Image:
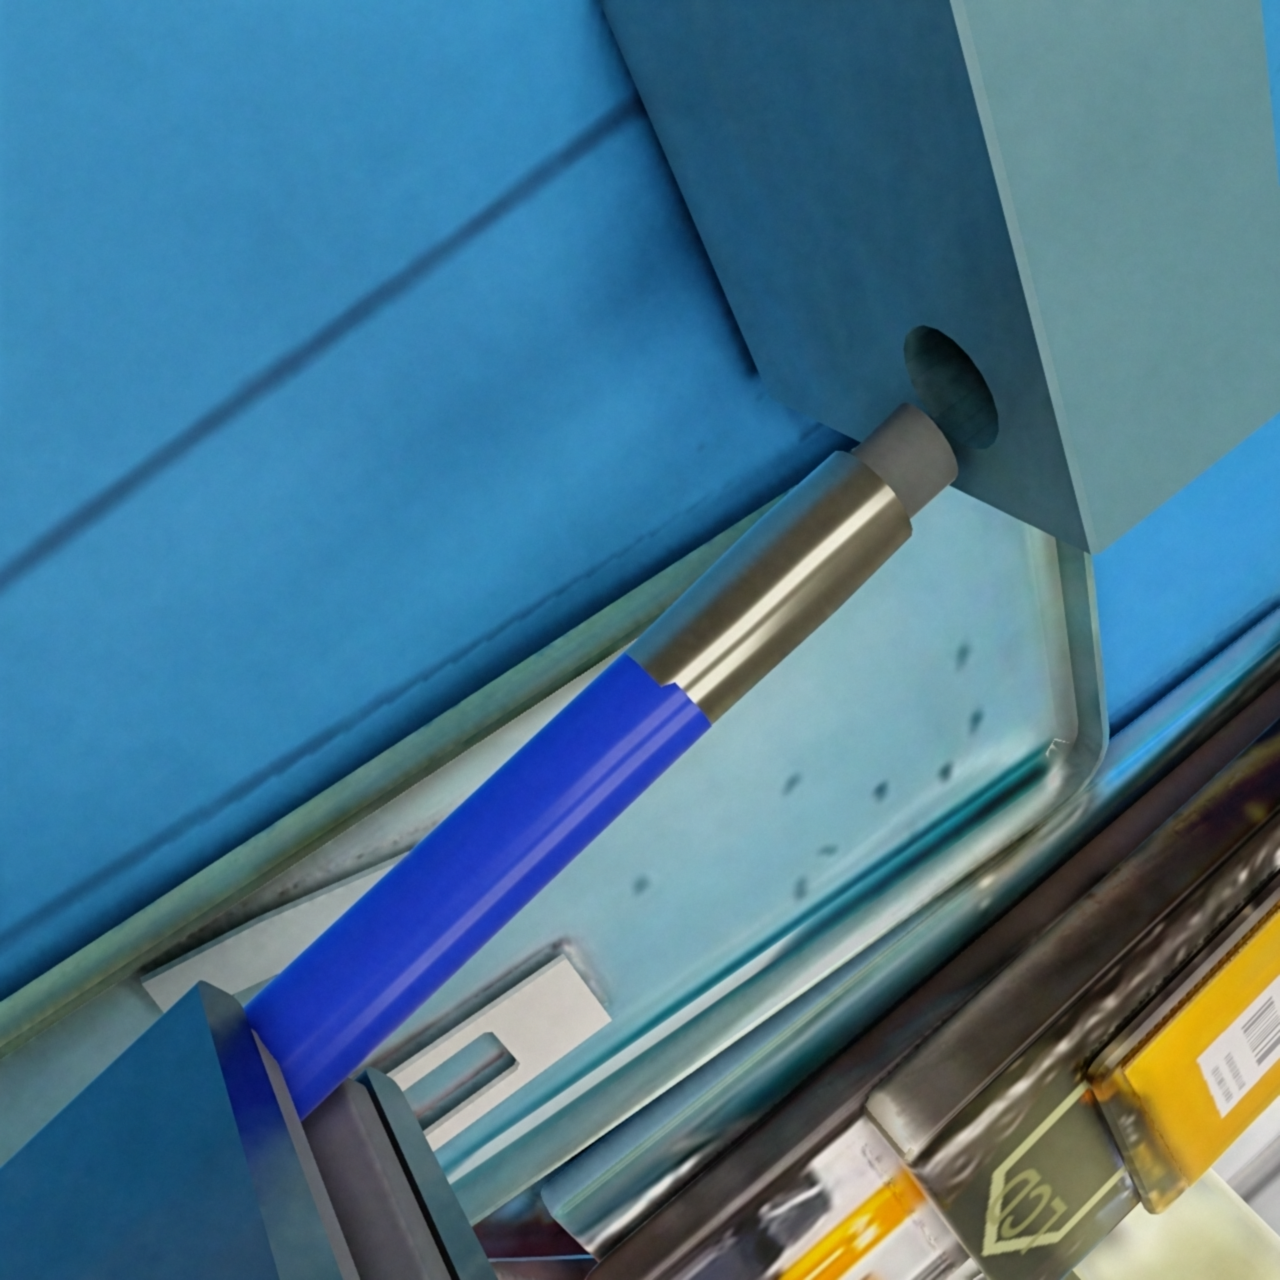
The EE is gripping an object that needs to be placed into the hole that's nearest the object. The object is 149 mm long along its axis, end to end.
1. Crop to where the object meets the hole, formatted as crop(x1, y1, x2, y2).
crop(650, 240, 1130, 720)
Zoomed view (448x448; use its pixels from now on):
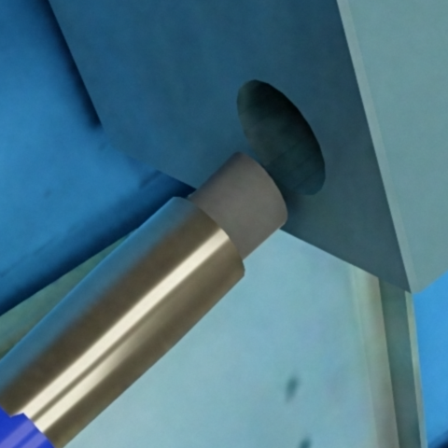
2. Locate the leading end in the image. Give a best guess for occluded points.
(259, 188)
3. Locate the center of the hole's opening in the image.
(279, 139)
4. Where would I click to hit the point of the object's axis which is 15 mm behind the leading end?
(128, 313)
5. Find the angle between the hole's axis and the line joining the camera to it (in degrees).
64
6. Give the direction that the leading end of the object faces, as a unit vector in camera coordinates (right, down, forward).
[0.73, -0.68, 0.08]
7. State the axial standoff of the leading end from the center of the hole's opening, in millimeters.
1.8
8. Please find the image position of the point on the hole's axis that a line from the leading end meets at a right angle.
(261, 152)
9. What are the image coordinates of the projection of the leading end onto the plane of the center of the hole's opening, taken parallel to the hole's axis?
(276, 175)
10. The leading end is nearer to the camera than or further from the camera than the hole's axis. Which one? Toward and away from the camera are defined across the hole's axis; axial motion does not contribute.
Further
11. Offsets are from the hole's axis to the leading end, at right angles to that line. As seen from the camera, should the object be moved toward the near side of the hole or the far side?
near
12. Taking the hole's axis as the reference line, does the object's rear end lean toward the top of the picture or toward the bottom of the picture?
Down
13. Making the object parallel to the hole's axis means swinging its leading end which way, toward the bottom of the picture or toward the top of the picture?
Down
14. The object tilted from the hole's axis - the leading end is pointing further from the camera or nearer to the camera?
Nearer
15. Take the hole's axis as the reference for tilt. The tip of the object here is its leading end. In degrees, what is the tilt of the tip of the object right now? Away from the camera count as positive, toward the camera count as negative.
-3°
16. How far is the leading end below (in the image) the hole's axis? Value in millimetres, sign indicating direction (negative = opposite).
2.2
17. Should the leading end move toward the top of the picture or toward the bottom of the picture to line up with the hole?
Up
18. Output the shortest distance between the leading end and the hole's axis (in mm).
4.9
